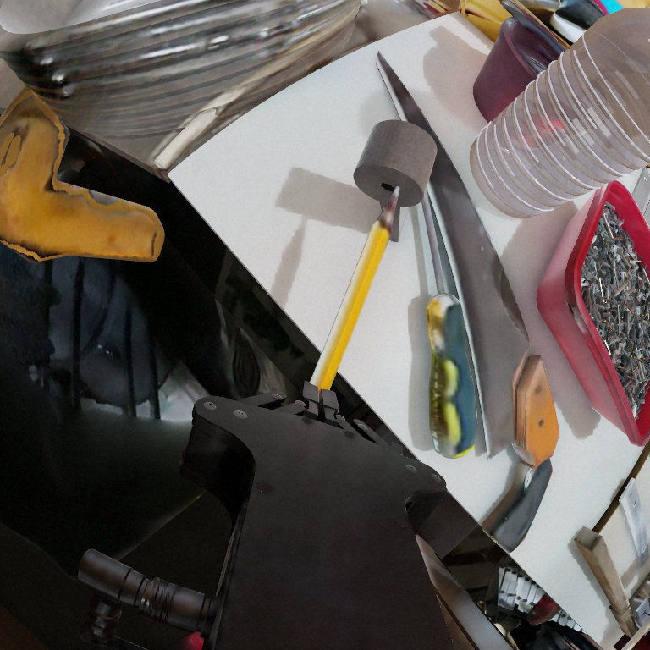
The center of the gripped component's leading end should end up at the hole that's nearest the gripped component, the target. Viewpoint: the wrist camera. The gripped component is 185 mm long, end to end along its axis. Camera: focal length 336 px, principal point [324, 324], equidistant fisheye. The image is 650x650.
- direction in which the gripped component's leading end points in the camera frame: [0.37, -0.93, -0.03]
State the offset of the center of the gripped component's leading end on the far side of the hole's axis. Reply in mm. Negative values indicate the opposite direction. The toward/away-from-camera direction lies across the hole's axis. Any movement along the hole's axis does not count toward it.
-6
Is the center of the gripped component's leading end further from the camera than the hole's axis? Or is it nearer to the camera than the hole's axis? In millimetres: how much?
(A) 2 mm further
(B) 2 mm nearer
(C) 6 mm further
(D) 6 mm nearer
D
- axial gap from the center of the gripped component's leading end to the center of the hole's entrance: 1 mm
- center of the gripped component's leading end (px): [398, 186]
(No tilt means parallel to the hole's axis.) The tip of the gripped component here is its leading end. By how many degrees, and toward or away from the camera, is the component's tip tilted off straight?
6 degrees, toward the camera.
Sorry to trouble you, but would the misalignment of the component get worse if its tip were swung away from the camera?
No
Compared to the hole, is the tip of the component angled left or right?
Right.
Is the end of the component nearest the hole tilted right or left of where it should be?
right
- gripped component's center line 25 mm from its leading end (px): [382, 228]
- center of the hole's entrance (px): [387, 187]
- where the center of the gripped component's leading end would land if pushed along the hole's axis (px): [398, 185]
